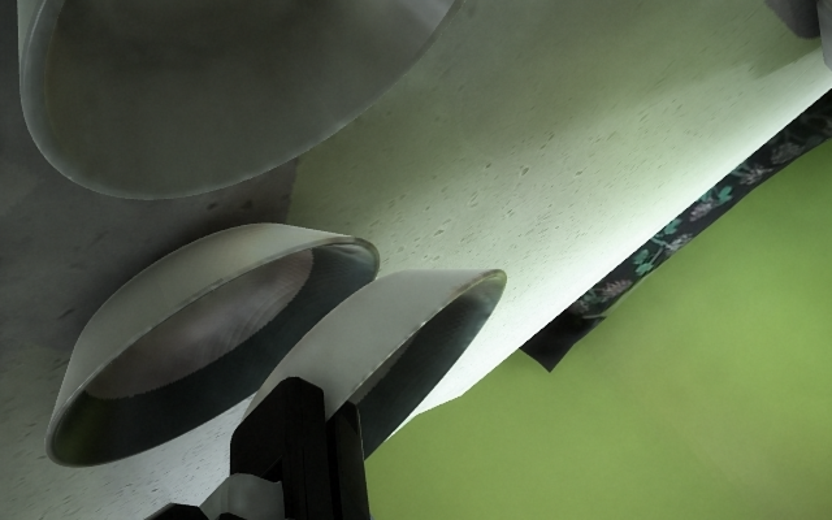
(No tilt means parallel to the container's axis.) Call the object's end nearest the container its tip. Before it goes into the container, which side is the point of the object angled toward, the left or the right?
It's angled toward the left.
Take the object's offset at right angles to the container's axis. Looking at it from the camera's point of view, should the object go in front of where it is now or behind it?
behind
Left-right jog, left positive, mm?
19 mm
